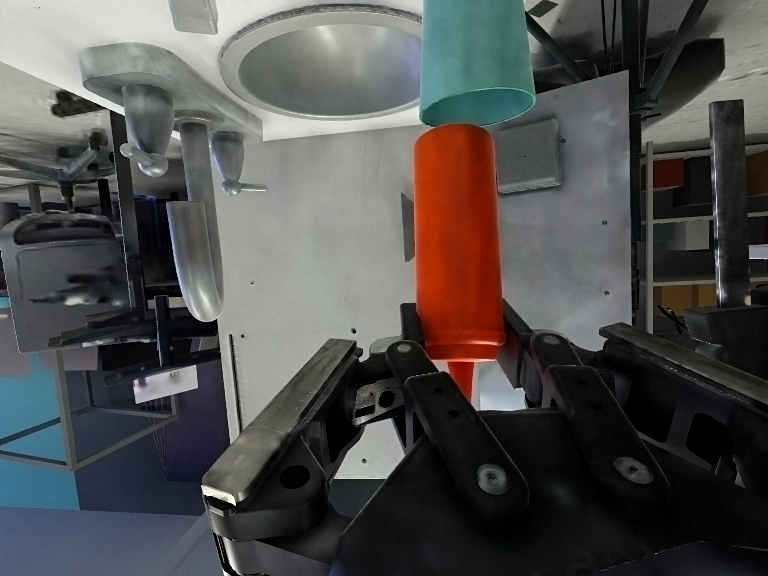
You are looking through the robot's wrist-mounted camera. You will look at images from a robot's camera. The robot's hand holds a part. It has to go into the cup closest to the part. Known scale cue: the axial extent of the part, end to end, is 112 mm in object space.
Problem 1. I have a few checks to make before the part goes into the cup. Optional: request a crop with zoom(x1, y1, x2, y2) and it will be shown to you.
zoom(180, 30, 590, 440)
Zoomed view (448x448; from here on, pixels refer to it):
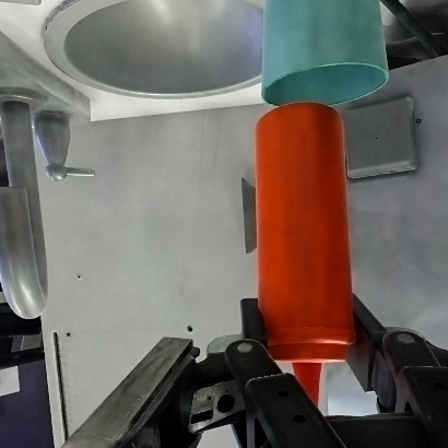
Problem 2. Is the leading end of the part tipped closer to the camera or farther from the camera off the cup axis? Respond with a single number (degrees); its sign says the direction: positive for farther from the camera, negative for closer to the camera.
+18
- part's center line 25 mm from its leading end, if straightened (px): (301, 189)
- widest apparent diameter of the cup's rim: 123 px
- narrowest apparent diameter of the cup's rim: 39 px
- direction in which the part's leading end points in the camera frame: [0.00, -0.98, 0.21]
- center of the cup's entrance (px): (323, 89)
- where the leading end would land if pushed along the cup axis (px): (296, 92)
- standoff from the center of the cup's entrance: 13.3 mm
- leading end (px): (298, 127)
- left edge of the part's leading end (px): (255, 132)
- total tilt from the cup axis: 18°
